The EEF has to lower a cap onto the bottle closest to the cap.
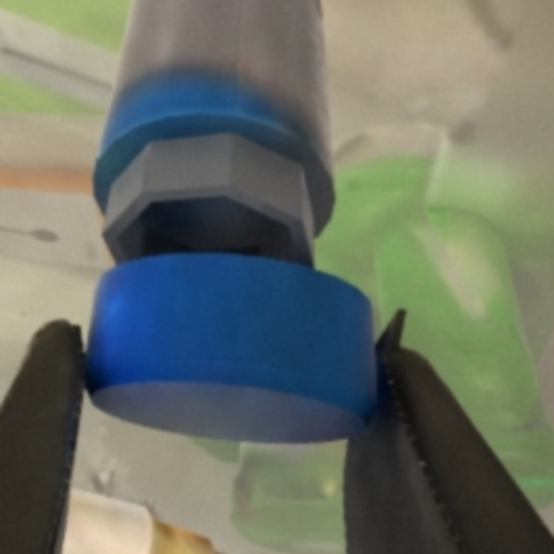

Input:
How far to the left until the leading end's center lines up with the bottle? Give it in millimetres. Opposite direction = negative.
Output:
3
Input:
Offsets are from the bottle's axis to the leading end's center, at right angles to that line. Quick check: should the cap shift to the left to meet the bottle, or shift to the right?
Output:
It should shift to the left.
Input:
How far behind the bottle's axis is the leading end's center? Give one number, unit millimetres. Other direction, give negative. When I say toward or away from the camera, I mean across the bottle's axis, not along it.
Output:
2
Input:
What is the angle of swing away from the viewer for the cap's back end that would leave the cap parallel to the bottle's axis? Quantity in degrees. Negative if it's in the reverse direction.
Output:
-14
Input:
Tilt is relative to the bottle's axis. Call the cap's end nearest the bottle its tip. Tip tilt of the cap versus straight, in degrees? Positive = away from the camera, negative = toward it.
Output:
-14°
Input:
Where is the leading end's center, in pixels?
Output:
x=231, y=304
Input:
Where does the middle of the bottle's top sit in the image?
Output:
x=207, y=254
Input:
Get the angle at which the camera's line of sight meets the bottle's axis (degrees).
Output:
55
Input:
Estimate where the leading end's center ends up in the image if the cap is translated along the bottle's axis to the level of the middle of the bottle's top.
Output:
x=233, y=270
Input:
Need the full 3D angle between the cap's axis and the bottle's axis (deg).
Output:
14
